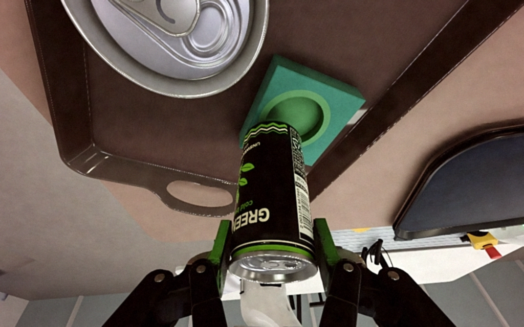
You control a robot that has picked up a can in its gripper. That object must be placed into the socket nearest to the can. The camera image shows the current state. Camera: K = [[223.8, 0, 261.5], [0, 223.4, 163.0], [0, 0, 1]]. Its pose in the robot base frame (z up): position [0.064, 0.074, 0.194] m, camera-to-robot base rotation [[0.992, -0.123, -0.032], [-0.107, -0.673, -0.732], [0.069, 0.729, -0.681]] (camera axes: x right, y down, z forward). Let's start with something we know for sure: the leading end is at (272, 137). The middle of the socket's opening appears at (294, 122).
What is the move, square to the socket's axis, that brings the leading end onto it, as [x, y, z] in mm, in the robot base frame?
[21.9, 8.6, 0.0]
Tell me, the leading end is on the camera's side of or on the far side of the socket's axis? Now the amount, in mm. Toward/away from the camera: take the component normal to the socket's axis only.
far side, 5.8 mm
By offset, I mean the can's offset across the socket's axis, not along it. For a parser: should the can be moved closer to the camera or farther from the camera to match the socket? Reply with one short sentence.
It should be moved closer to the camera.
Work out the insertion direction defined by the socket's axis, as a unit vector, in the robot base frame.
[0.00, 0.00, -1.00]
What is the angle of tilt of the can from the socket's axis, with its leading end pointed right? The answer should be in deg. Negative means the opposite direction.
6
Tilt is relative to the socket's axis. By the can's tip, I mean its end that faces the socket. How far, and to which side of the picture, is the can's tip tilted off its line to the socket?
6° to the right
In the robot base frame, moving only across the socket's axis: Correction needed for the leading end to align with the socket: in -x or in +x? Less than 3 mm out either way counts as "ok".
+x
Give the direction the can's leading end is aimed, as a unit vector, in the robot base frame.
[0.10, 0.00, -1.00]
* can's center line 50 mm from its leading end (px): (272, 178)
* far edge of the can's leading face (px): (276, 153)
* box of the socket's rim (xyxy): [265, 96, 323, 144]
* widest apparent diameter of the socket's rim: 60 px
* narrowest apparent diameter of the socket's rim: 47 px
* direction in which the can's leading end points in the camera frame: [0.03, -0.74, 0.67]
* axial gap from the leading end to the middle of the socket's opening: 6.0 mm
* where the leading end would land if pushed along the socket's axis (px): (271, 133)
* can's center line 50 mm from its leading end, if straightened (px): (278, 178)
